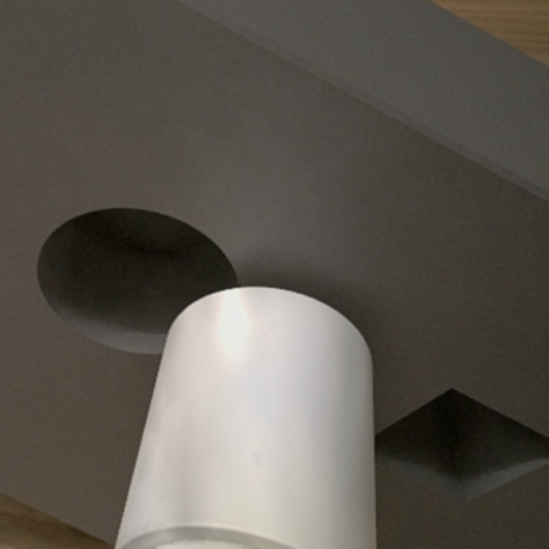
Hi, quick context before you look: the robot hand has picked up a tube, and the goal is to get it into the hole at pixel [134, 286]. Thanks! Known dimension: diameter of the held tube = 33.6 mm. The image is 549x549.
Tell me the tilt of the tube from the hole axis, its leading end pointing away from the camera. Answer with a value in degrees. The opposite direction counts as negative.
3
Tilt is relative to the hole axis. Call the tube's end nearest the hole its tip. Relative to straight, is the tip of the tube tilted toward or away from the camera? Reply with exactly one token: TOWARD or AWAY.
AWAY
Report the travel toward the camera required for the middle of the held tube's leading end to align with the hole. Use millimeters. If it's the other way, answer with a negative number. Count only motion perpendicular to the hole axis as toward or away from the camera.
8.2
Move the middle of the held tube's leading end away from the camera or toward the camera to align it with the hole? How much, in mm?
Toward, 8.2 mm
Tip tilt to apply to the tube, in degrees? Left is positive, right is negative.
+3°
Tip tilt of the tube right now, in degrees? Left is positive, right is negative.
-3°
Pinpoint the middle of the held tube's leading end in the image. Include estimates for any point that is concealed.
(264, 359)
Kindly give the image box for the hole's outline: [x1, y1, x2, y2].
[37, 208, 239, 353]
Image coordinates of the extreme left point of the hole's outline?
(36, 272)
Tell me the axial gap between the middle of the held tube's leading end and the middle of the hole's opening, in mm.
4.8 mm
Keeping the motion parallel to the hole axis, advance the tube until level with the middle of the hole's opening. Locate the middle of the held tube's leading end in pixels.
(265, 339)
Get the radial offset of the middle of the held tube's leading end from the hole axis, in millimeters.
24.9 mm
